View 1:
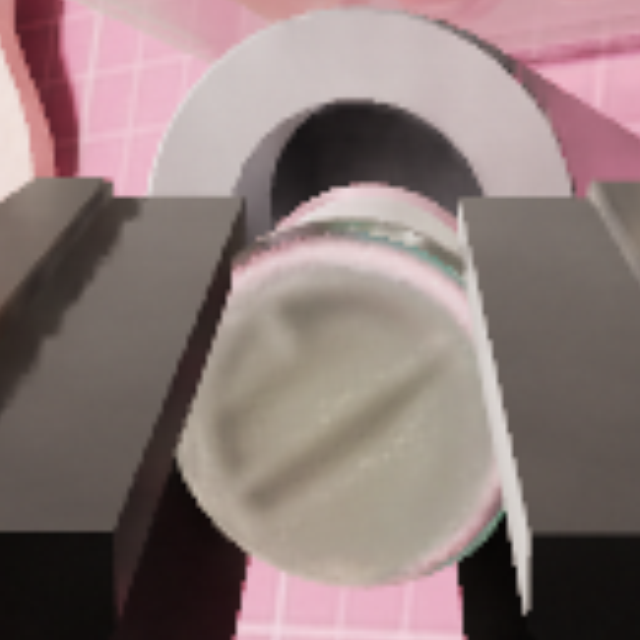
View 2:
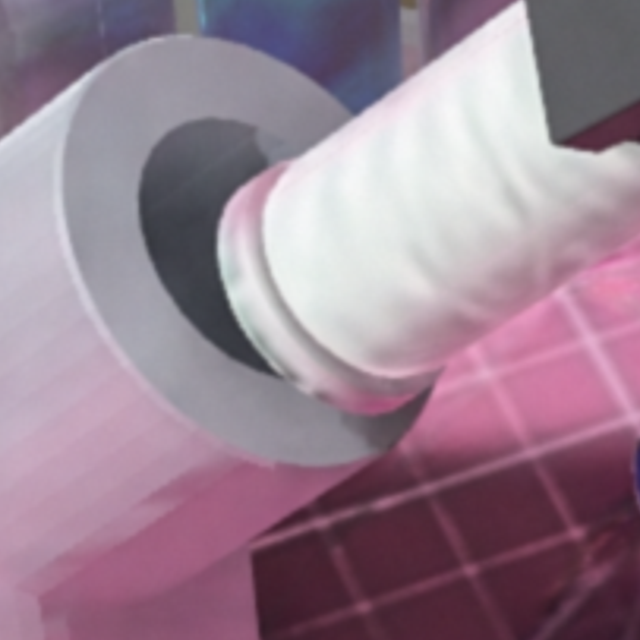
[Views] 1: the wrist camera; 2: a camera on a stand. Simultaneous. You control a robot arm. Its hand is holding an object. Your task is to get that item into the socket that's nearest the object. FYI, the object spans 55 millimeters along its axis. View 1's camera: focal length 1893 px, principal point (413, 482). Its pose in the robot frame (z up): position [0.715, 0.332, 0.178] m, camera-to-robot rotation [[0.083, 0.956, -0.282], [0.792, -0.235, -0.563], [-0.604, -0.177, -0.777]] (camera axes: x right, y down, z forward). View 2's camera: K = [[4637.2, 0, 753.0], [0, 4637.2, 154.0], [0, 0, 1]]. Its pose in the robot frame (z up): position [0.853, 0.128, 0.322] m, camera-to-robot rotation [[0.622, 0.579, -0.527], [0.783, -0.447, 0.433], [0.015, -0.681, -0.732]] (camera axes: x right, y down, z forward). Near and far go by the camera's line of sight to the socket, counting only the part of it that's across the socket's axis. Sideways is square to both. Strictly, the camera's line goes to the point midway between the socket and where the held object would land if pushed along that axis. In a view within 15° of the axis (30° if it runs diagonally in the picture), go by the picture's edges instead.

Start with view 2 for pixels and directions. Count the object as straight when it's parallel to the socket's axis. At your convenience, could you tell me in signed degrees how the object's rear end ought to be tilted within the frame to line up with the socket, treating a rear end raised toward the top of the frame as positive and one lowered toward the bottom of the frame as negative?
-2°
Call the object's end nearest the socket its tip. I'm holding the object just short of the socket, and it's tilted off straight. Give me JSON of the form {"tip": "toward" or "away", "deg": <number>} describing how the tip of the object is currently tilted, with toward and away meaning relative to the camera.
{"tip": "toward", "deg": 4}
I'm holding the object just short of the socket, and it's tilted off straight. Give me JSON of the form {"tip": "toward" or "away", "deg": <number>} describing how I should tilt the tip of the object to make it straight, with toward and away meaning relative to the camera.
{"tip": "away", "deg": 4}
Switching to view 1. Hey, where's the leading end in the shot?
(375, 306)
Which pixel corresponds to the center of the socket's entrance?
(359, 232)
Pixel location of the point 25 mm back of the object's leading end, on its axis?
(362, 333)
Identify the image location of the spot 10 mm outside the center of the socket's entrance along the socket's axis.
(347, 245)
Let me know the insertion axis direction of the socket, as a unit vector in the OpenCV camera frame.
[0.07, -0.23, 0.97]
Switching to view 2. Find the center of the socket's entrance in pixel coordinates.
(259, 247)
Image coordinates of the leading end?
(317, 300)
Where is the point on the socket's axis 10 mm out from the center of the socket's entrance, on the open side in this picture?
(340, 190)
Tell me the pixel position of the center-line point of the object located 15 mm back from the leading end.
(447, 203)
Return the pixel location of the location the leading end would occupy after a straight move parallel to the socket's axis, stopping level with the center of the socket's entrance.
(291, 318)
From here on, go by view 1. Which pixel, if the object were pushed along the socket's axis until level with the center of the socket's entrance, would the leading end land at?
(378, 301)
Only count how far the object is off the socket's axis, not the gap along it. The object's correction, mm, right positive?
-1.5 mm
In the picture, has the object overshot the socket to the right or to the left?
It has overshot to the right.
